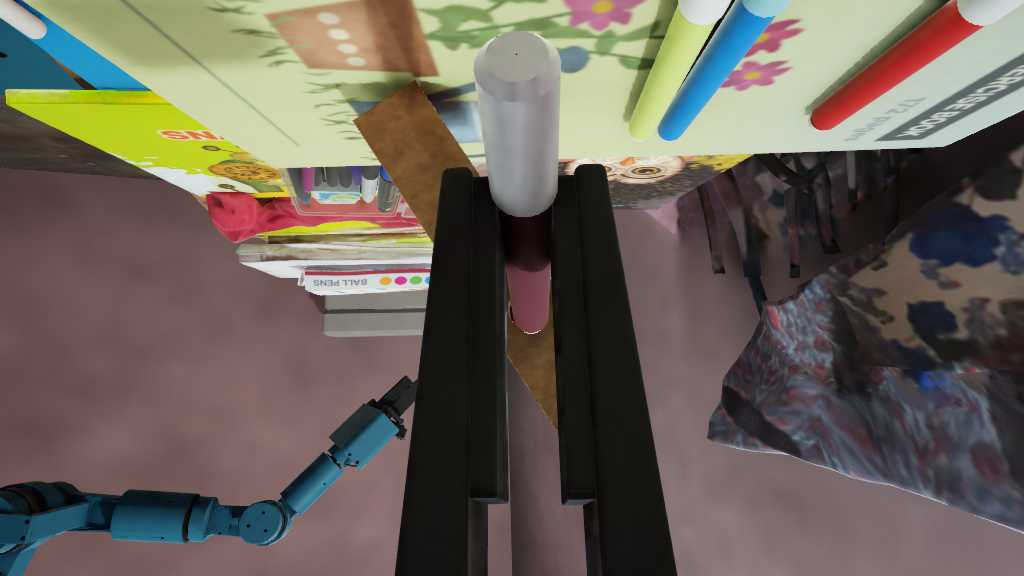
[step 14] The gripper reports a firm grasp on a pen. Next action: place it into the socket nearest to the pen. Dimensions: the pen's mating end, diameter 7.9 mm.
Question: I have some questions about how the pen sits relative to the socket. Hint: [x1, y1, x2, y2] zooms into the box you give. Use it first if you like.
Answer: [470, 270, 600, 400]
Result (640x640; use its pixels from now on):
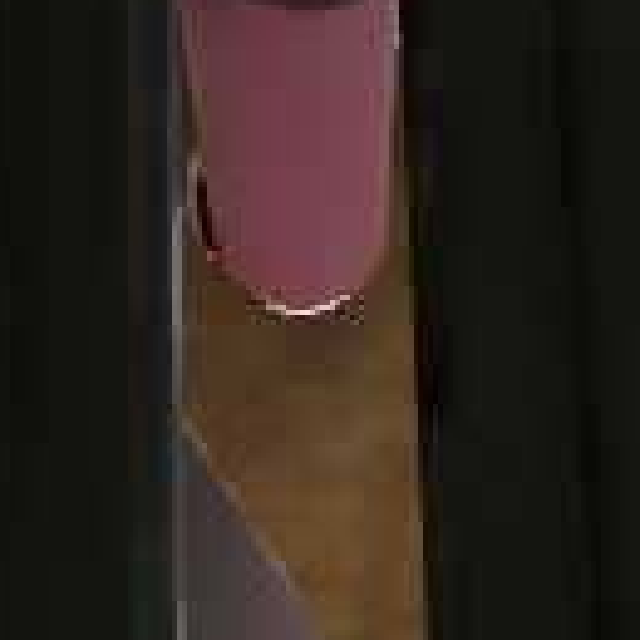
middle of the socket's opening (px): (280, 190)
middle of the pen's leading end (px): (302, 257)
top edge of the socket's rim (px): (280, 95)
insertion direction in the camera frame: [0.03, 0.09, 1.00]
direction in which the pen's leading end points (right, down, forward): [0.05, 0.35, 0.94]
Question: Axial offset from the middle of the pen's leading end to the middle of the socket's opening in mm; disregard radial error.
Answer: Unclear from nearly end-on: roughly 0 to 11 mm. A look from the side would help.
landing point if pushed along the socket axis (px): (302, 258)
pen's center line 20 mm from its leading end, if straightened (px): (302, 242)
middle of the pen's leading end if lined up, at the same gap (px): (280, 187)
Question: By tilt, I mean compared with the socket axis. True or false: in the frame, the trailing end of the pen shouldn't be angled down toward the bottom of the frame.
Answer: False
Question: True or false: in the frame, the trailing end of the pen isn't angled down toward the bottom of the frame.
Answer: True
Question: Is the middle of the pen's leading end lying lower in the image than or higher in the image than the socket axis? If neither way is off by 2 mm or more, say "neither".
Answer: lower
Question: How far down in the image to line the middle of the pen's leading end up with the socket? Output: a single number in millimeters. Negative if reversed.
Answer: -3.3
